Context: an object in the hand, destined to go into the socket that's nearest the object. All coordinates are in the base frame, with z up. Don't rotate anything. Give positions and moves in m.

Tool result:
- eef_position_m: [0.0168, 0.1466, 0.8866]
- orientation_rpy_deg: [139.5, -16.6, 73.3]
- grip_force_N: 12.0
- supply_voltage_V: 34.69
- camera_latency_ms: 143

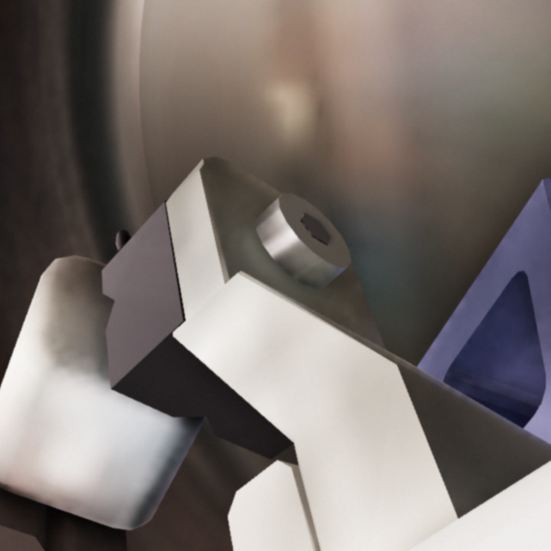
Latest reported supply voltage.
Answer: 34.69 V
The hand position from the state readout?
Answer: [0.0168, 0.1466, 0.8866]
